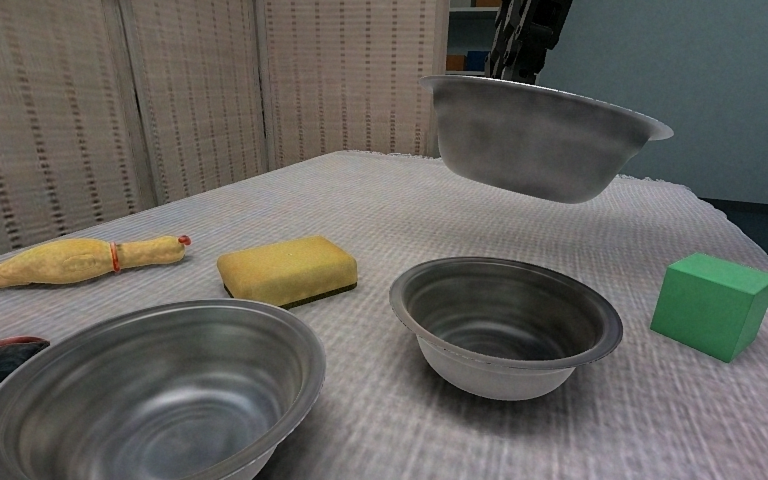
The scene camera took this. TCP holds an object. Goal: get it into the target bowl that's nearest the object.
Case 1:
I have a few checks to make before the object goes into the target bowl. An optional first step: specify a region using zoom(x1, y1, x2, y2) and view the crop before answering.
zoom(210, 30, 650, 470)
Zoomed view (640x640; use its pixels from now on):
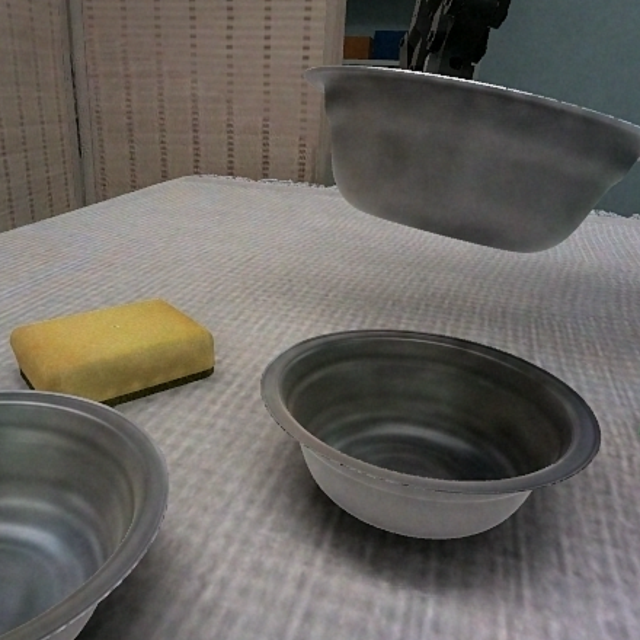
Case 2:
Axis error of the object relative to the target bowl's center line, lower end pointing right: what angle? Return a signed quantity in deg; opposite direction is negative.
-9
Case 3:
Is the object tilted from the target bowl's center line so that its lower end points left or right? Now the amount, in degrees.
left, 9°
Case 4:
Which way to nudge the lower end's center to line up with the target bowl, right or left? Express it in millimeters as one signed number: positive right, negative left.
1.9
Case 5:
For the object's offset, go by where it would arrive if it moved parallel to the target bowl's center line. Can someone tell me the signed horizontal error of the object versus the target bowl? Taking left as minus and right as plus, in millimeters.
-1.9 mm
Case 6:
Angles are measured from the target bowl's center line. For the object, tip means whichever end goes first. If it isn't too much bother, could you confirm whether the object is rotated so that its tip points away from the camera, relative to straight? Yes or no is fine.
No
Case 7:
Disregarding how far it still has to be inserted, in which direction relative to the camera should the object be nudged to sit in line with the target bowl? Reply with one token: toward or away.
toward
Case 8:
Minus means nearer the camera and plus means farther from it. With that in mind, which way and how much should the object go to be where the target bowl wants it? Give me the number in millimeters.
-11.7 mm
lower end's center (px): x=438, y=231
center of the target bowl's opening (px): x=420, y=392
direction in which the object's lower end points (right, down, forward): [-0.23, 0.95, 0.22]
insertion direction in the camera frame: [-0.03, 0.94, 0.35]
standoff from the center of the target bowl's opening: 65.5 mm
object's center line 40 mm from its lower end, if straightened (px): x=453, y=126
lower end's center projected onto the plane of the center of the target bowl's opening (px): x=418, y=379
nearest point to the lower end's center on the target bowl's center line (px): x=442, y=238
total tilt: 14°
